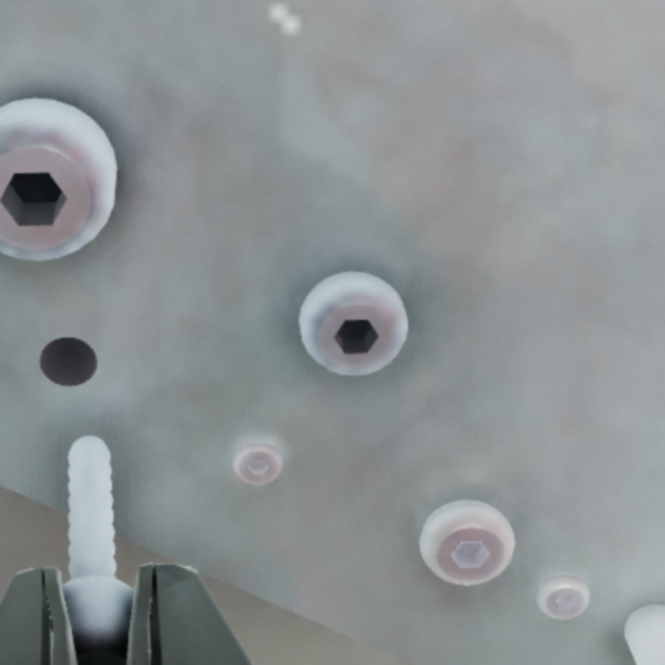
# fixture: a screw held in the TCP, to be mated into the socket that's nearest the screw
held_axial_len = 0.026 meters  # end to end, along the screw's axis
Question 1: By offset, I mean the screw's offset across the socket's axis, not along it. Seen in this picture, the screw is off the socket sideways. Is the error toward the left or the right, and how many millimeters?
Toward the right, 3 mm
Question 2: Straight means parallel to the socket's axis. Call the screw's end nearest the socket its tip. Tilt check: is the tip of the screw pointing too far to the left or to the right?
left
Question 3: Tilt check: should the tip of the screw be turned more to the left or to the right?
right
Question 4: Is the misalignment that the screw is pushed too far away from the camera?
Yes
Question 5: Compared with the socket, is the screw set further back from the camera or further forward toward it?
Further back
